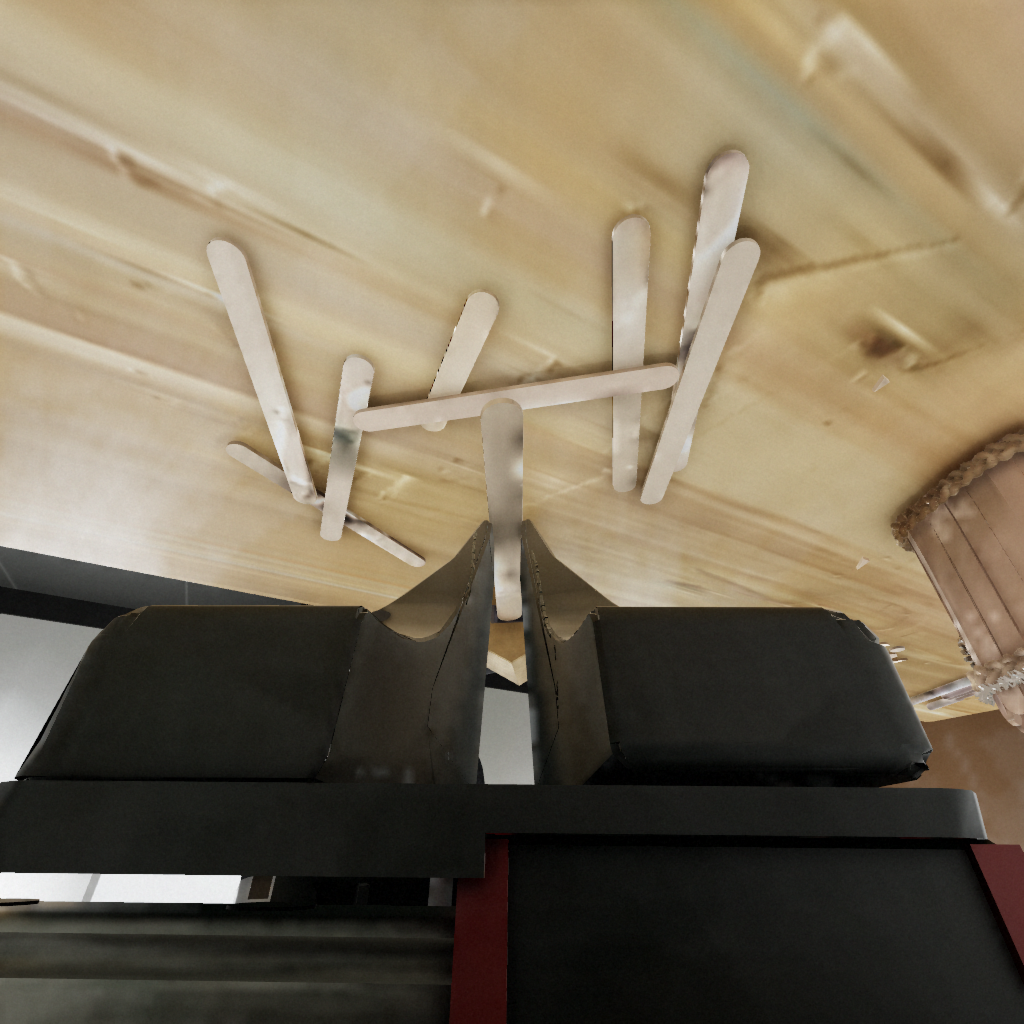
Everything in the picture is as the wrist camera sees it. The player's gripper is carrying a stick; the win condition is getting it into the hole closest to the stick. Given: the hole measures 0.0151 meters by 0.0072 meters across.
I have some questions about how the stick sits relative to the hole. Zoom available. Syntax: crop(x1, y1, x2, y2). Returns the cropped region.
crop(470, 580, 570, 680)
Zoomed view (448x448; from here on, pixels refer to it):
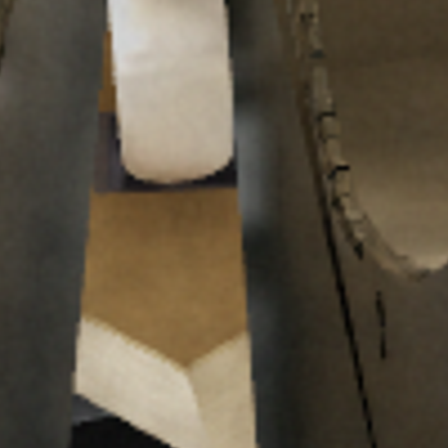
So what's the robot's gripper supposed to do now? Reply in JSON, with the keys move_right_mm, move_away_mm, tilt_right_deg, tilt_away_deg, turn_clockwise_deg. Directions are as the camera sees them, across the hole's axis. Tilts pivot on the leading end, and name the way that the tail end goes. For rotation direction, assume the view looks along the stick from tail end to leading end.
{"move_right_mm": 1.4, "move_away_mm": 3.4, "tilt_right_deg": -6, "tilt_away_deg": 0, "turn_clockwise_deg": 5}
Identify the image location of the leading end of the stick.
[177, 173]
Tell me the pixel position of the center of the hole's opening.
[186, 148]
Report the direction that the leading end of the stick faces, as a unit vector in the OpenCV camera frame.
[0.01, 0.60, 0.80]
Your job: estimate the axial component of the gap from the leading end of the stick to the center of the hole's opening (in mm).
3.0 mm
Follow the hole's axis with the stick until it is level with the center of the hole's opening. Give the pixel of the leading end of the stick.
[181, 186]
